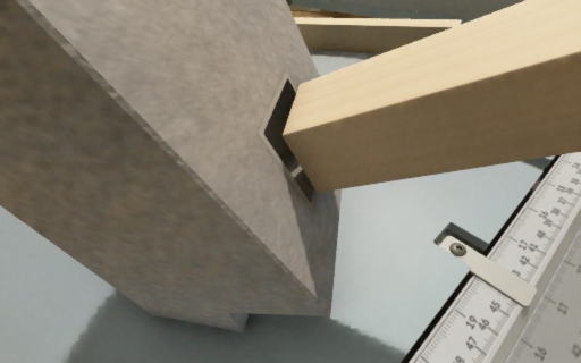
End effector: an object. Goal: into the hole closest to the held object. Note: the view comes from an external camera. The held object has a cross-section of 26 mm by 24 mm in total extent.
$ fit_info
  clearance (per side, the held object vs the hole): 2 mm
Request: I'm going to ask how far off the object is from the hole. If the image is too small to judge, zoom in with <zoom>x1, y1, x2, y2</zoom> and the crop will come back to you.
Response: <zoom>241, 0, 581, 340</zoom>
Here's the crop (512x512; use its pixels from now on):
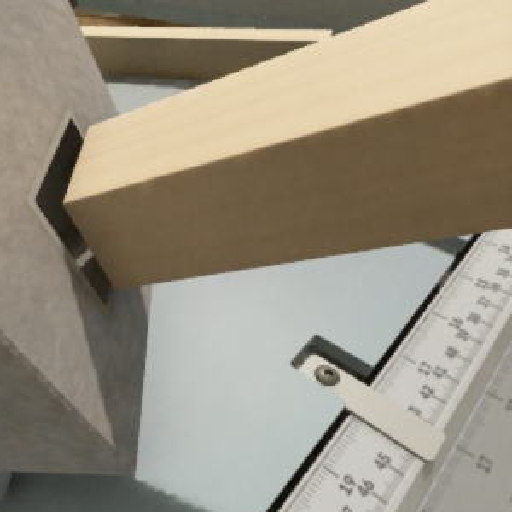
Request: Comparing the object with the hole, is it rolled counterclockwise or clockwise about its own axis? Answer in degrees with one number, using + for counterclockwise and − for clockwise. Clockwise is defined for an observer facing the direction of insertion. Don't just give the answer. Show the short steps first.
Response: Across its leading end, its midline runs from (75, 161) to (122, 247)
Matched to the hole, that would run from (76, 159) to (122, 248)
So it's rolled about 2° counterclockwise
Final answer: 2
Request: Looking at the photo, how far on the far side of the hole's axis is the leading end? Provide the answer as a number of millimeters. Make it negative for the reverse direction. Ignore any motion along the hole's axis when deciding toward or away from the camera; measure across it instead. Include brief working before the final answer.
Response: Leading end at (101, 207), hole at (88, 209)
Gap along the axis ≈ 2.1 mm
Pushed straight in, it lands at (92, 210)
Its miss has a component of 3.9 px to the far side
Scale that way ≈ 1.87 px/mm
Offset = 3.9 / 1.87 = 2.1 mm
Final answer: 2.1
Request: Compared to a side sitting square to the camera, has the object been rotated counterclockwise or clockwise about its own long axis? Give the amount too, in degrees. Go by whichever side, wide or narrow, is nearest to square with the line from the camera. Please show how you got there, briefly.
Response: Across its leading end, its midline runs from (75, 161) to (122, 247)
Square to the camera, that would run from (87, 150) to (114, 262)
So it's rolled about 35° counterclockwise
Final answer: Counterclockwise, 35°
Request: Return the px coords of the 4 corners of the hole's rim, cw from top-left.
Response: (71, 116), (122, 215), (105, 307), (34, 200)
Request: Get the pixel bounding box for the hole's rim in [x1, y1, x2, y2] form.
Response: [34, 116, 122, 307]
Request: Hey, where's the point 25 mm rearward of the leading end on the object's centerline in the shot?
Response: (225, 175)
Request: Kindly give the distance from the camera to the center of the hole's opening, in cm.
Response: 8.5 cm
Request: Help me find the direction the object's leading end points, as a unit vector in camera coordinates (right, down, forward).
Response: [-0.87, 0.16, 0.46]
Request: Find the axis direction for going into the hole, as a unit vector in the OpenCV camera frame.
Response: [-0.87, 0.20, 0.46]
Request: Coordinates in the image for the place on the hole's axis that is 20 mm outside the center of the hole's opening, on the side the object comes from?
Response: (183, 180)
